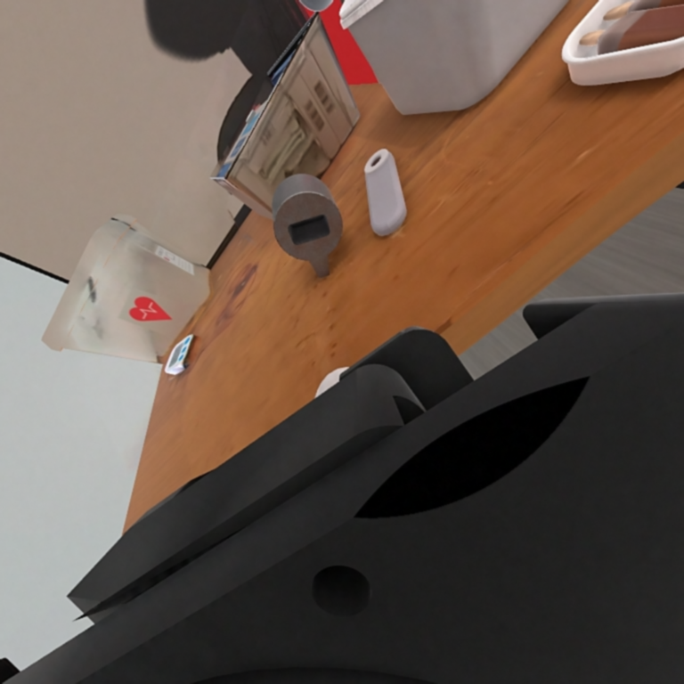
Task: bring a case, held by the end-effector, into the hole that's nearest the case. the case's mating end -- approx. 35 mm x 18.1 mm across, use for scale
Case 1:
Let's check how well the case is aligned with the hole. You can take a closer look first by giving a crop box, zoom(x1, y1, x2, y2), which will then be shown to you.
zoom(180, 200, 410, 430)
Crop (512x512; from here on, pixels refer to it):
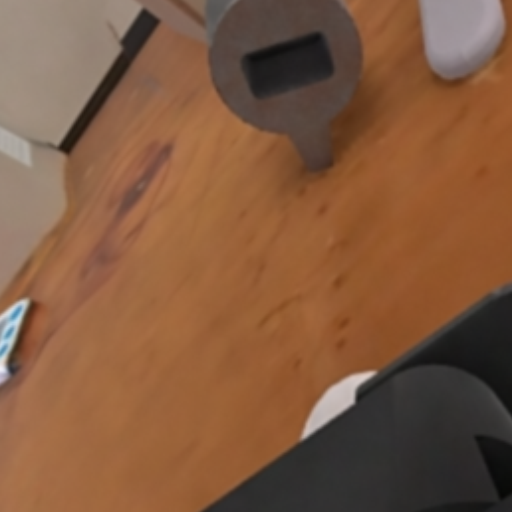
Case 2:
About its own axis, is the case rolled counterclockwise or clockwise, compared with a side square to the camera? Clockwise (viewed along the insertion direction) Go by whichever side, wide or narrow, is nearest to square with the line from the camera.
Clockwise
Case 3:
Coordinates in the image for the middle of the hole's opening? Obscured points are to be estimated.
(288, 66)
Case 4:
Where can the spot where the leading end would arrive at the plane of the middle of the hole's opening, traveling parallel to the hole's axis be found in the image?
(271, 72)
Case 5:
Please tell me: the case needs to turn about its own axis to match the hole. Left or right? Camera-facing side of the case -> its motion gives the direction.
Left
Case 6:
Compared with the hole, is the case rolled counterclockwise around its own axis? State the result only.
No
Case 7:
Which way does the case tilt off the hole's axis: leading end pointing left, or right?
Left
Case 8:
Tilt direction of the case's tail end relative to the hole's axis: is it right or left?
Right
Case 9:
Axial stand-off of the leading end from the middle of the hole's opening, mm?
155.7 mm
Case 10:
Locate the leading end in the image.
(341, 387)
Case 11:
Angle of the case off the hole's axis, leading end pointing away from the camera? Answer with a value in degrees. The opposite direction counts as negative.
-12
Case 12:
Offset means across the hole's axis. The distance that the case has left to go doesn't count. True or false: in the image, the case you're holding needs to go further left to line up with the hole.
False
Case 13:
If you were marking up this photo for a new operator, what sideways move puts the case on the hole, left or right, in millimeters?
Right, 7.7 mm
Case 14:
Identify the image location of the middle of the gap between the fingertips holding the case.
(391, 468)
